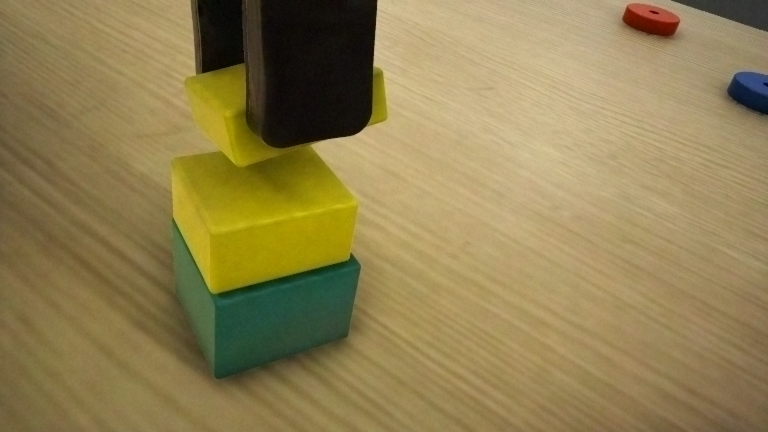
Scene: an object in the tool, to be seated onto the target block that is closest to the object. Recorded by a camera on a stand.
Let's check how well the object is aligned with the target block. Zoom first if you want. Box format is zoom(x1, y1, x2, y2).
zoom(50, 0, 480, 430)
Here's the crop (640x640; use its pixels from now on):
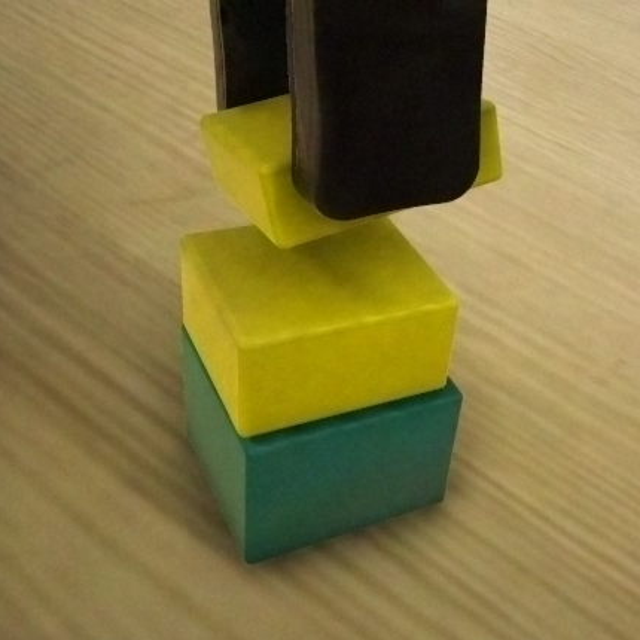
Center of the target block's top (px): [319, 265]
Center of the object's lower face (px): [356, 185]
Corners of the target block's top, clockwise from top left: [176, 231], [381, 203], [464, 300], [239, 345]

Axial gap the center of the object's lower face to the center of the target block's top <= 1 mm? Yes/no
No
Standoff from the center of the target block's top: 12.2 mm
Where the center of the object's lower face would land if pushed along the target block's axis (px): [350, 258]

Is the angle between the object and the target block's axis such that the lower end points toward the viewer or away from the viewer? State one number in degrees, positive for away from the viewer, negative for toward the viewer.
-7

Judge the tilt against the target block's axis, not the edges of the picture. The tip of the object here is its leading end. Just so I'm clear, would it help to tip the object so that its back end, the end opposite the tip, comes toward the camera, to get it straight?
Yes

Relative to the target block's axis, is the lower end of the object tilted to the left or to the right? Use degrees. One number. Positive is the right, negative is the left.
15

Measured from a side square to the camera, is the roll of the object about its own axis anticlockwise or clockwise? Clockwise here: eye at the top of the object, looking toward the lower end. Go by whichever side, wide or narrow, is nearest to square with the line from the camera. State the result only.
Anticlockwise

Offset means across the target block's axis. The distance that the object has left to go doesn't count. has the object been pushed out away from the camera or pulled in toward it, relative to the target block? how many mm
pushed out away from the camera, 2.4 mm

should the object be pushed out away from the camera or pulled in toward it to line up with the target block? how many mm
pulled in toward the camera, 2.4 mm
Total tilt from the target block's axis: 16 degrees
